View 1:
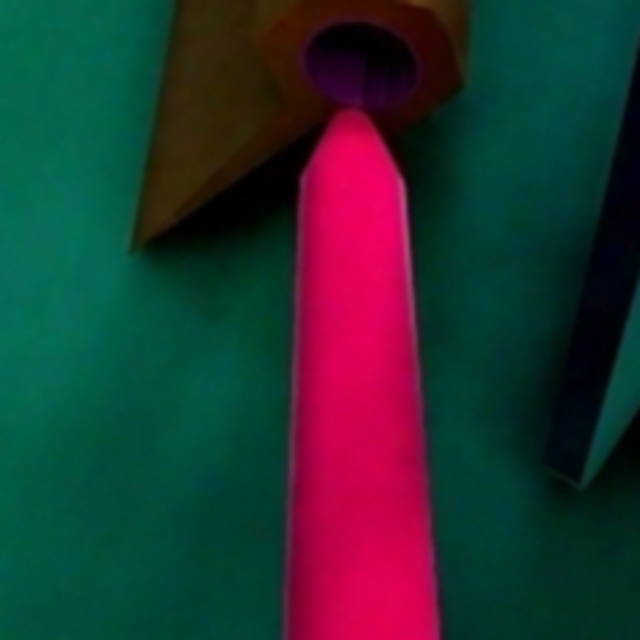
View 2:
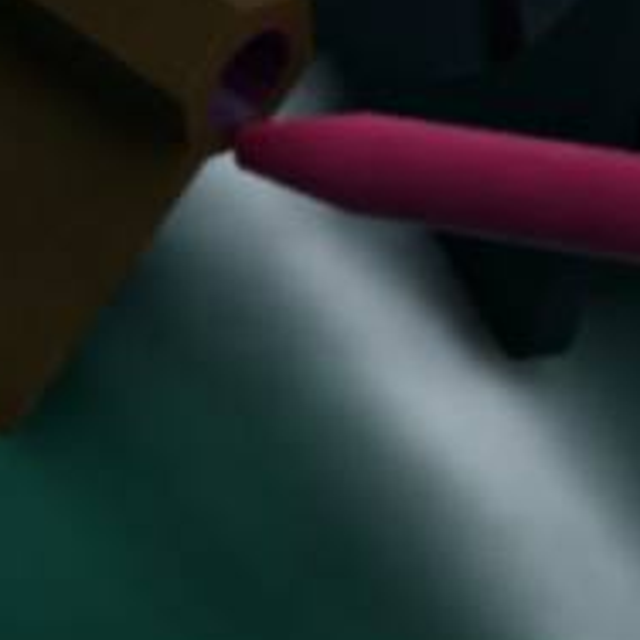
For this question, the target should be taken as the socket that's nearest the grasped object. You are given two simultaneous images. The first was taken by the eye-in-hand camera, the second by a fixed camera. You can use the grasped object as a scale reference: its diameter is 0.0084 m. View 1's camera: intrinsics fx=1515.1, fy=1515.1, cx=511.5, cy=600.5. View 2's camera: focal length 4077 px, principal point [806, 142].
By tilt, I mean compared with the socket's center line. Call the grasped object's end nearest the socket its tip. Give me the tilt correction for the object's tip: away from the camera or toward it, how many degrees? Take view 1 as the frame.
Toward the camera, 24°
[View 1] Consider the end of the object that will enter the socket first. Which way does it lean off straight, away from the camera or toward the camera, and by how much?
Away from the camera, 24°
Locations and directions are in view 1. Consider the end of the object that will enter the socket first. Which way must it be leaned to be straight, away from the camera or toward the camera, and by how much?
Toward the camera, 24°
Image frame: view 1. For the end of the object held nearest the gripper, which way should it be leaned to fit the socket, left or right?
left
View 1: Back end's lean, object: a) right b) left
a
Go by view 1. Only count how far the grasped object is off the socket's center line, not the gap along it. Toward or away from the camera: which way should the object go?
Toward the camera
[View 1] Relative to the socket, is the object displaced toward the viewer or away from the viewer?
Away from the viewer
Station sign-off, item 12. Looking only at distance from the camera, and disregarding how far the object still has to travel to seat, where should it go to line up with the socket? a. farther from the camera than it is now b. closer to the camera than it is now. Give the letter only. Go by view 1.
b
